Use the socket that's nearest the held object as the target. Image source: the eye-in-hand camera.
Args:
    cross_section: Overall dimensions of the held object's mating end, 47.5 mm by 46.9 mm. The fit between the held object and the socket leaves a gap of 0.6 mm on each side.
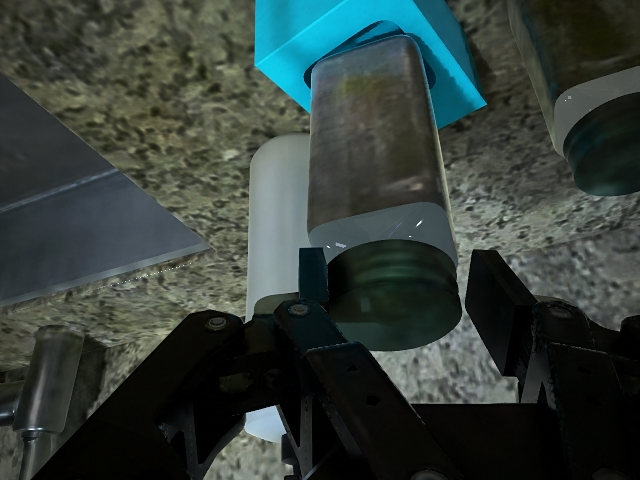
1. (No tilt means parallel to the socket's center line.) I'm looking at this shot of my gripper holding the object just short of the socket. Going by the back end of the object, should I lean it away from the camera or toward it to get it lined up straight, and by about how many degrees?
Away from the camera, 6°
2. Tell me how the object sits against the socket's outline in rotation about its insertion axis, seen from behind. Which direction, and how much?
Clockwise, 19 degrees
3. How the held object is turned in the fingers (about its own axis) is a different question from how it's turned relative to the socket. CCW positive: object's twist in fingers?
+22°
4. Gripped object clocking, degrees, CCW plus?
+22°
